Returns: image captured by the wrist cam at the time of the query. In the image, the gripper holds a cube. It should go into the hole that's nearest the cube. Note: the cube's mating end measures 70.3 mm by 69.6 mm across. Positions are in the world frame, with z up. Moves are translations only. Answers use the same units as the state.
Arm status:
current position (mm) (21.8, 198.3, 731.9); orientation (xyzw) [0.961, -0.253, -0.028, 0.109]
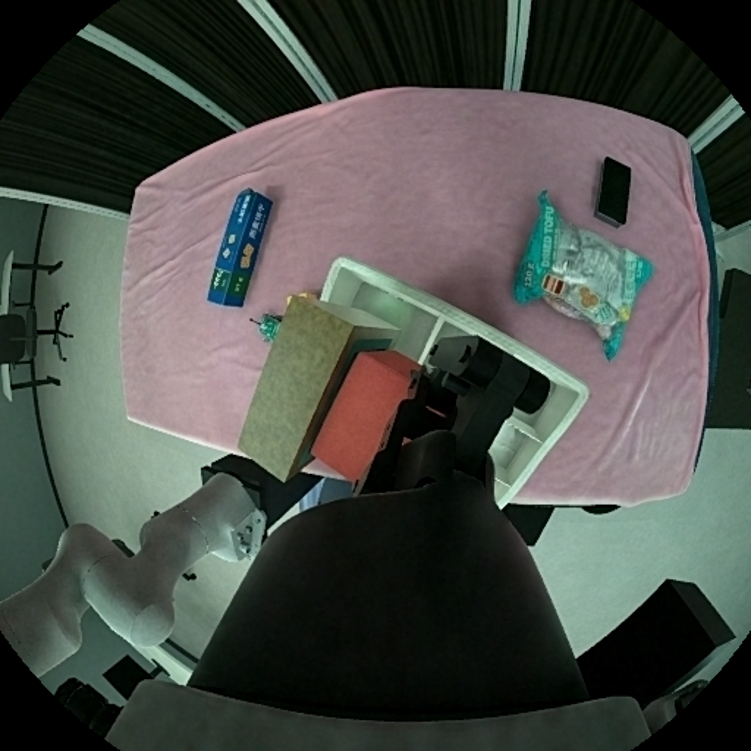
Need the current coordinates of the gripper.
(21.8, 198.3, 731.9)
